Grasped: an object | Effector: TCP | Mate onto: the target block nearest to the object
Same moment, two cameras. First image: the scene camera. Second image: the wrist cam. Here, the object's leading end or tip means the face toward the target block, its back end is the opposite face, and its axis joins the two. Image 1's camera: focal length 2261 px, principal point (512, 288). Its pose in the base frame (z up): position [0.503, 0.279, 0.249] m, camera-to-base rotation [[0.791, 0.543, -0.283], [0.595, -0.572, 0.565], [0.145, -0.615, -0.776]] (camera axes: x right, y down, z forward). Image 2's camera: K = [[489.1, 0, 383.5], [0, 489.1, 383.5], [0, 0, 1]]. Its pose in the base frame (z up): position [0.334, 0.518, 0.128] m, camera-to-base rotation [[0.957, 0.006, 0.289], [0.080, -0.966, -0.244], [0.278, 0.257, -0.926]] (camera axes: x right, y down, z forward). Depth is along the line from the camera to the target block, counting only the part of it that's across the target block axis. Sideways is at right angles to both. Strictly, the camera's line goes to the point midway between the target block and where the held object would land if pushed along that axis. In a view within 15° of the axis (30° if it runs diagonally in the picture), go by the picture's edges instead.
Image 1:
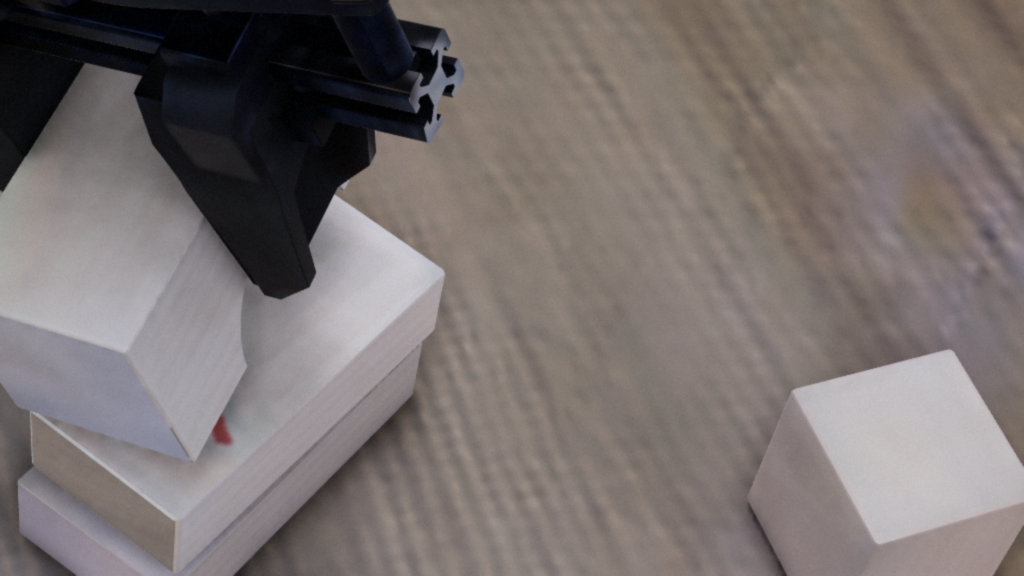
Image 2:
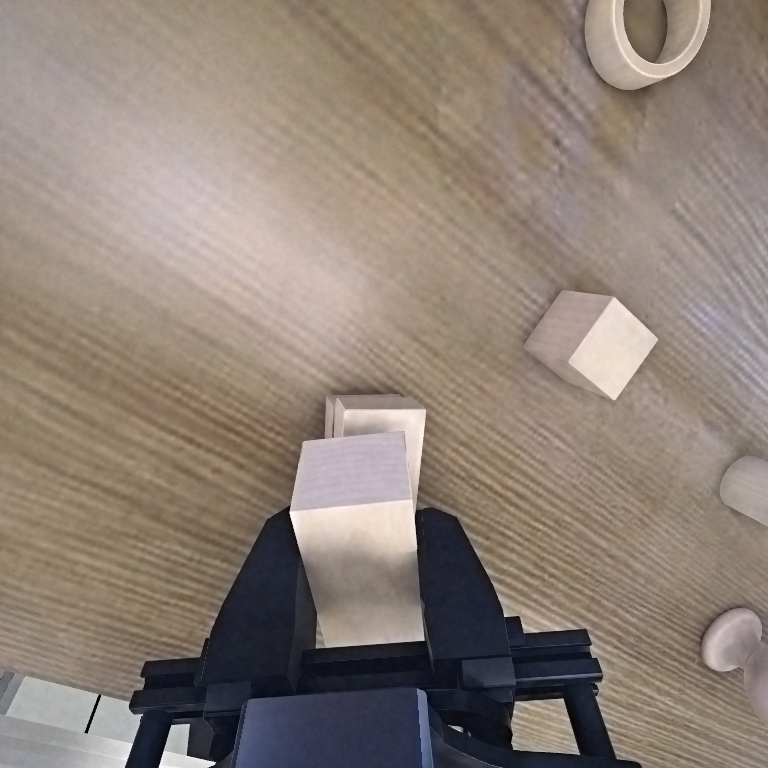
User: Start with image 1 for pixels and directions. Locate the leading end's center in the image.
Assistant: (207, 256)
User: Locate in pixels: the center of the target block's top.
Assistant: (245, 334)
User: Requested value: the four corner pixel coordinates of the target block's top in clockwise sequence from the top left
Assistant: (23, 404), (304, 169), (450, 270), (179, 523)
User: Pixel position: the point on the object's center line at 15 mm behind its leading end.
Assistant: (174, 196)
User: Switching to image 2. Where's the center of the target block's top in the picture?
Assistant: (379, 493)
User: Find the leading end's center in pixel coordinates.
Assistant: (366, 513)
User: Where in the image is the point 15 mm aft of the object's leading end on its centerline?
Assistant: (366, 550)
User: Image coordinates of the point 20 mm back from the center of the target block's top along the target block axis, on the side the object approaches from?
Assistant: (397, 523)
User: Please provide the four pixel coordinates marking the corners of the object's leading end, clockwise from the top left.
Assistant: (302, 440), (404, 429), (418, 574), (334, 582)
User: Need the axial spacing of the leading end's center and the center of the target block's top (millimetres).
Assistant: 12
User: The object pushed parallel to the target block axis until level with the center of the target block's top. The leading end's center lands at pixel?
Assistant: (357, 496)
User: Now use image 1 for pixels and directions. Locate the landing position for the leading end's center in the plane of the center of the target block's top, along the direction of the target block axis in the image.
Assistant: (203, 307)
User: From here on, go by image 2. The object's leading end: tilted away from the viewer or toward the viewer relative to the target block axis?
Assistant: toward
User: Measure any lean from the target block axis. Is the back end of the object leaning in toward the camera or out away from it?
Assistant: away
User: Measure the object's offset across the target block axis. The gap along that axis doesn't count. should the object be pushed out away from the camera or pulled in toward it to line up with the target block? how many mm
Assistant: pushed out away from the camera, 3 mm
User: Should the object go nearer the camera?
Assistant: No
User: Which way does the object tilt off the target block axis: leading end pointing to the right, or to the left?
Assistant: right
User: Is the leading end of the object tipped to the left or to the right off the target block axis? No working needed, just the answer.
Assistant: right
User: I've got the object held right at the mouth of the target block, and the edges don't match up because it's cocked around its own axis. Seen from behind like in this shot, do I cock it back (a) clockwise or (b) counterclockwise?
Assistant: a
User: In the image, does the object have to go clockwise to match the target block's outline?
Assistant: Yes.
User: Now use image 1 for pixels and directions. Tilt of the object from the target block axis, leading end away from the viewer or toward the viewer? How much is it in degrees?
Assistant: 5° away
